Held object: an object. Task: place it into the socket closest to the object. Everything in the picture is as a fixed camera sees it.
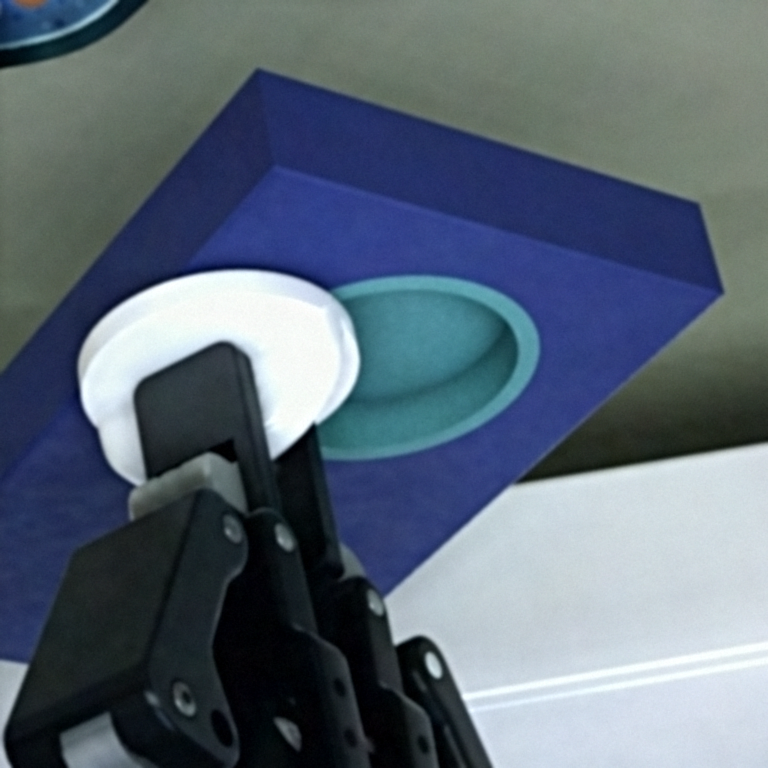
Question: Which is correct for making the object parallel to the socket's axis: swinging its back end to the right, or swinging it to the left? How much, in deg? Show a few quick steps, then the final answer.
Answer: Leading end at (217, 356)
10 mm back along its center line: (224, 401)
If it were straight, that would be at (224, 401)
The difference has a component of 0.6 px to the right
At about 5.57 px/mm, that's 0.6 / 5.57 = 0.1 mm
Its back end leans asin(0.1 / 10) = 1° that way, so its leading end points to the left
So: 1° left

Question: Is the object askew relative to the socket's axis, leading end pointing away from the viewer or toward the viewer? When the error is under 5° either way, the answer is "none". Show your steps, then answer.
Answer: Leading end at (217, 356)
10 mm back along its center line: (224, 401)
If it were straight, that would be at (224, 401)
The difference has a component of 0.3 px toward the viewer
At about 3.09 px/mm, that's 0.3 / 3.09 = 0.1 mm
Its back end leans asin(0.1 / 10) = 1° that way, so its leading end points away from the viewer
So: none

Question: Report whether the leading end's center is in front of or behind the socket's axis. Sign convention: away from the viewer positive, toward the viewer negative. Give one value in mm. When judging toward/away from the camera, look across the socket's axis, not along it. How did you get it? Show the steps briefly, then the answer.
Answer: Leading end at (217, 356), socket at (383, 372)
Gap along the axis ≈ 2.0 mm
Pushed straight in, it lands at (215, 347)
Its miss has a component of 52.9 px toward the viewer
Scale that way ≈ 3.05 px/mm
Offset = 52.9 / 3.05 = 17.3 mm
So: -17.3

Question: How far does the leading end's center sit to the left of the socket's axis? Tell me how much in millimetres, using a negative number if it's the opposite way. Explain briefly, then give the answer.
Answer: Leading end at (217, 356), socket at (383, 372)
Gap along the axis ≈ 2.0 mm
Pushed straight in, it lands at (215, 347)
Its miss has a component of 160.4 px to the left
Scale that way ≈ 5.41 px/mm
Offset = 160.4 / 5.41 = 29.6 mm
So: 29.6
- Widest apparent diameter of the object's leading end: 278 px
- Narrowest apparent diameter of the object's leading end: 160 px
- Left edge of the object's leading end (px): (80, 381)
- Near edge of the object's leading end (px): (199, 274)
